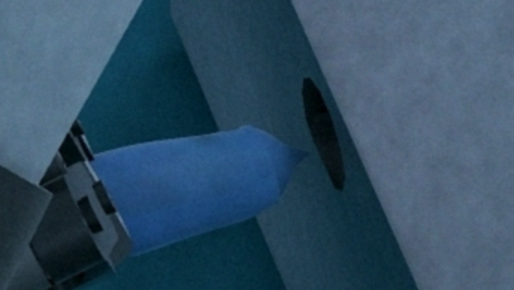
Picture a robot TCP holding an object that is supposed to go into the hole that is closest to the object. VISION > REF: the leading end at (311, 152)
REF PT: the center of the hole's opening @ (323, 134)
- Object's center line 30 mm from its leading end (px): (130, 200)
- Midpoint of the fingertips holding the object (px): (37, 208)
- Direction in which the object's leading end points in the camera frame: [0.93, -0.25, 0.25]
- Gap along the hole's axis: 2 mm
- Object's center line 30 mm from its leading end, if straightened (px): (131, 207)
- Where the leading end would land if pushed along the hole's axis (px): (324, 148)
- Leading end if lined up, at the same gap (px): (310, 139)
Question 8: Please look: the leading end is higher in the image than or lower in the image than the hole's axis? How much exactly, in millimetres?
Lower, 2 mm
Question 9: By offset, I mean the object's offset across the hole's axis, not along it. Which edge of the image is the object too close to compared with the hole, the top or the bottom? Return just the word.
bottom
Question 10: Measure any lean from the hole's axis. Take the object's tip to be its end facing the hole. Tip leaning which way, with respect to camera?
Away from the camera.
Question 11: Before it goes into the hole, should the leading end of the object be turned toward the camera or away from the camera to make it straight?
toward
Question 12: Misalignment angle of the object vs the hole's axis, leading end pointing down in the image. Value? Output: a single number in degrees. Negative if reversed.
1.8
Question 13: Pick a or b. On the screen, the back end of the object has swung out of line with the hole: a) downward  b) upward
b
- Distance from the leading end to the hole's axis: 3 mm
